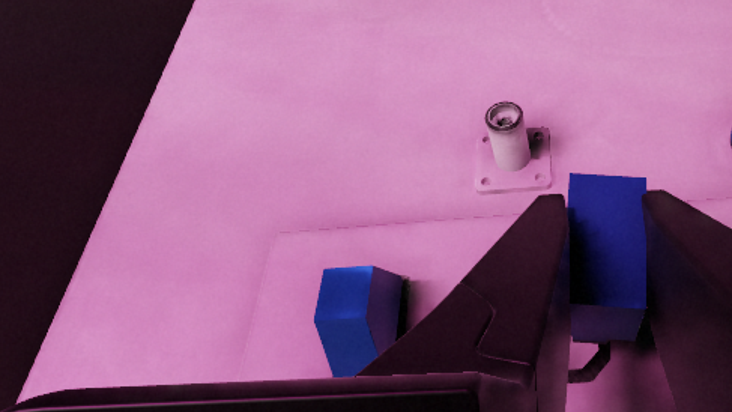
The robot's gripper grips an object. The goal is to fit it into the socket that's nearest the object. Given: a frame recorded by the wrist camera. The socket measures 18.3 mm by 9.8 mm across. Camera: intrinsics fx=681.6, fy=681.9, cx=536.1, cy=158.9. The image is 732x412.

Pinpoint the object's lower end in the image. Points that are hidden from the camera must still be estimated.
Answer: [596, 298]
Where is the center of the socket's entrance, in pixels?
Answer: [570, 321]
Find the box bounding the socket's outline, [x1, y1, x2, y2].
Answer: [542, 276, 598, 370]
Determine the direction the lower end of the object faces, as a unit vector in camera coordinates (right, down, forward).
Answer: [0.02, 0.51, 0.86]
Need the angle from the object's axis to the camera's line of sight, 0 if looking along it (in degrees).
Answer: 20 deg
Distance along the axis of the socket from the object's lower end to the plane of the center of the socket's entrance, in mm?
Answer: 3.8 mm
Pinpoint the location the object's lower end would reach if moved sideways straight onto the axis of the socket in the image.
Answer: [568, 312]
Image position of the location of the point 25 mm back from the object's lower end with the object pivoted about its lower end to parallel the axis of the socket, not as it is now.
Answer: [590, 224]
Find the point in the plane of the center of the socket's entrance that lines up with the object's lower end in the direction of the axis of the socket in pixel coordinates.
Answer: [597, 307]
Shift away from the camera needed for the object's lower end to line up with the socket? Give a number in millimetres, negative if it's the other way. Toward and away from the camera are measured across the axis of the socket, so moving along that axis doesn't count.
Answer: -2.1
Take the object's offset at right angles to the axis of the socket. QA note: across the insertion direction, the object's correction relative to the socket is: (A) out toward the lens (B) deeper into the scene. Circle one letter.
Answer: A
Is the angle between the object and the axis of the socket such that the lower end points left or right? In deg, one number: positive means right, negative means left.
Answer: -4
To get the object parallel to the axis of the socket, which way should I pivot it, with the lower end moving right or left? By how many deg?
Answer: Right, 4 deg
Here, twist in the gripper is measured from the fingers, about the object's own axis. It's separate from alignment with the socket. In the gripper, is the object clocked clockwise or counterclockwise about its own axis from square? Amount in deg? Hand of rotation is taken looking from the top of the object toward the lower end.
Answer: Clockwise, 7 deg
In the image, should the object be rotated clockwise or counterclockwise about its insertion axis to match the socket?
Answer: counterclockwise
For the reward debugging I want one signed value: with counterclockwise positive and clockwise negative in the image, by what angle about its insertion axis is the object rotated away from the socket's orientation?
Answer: -6°
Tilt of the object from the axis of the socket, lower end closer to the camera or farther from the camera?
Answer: Farther
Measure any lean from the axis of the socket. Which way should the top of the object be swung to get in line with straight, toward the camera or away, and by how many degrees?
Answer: Away from the camera, 7°
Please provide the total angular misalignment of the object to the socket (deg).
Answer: 8 deg
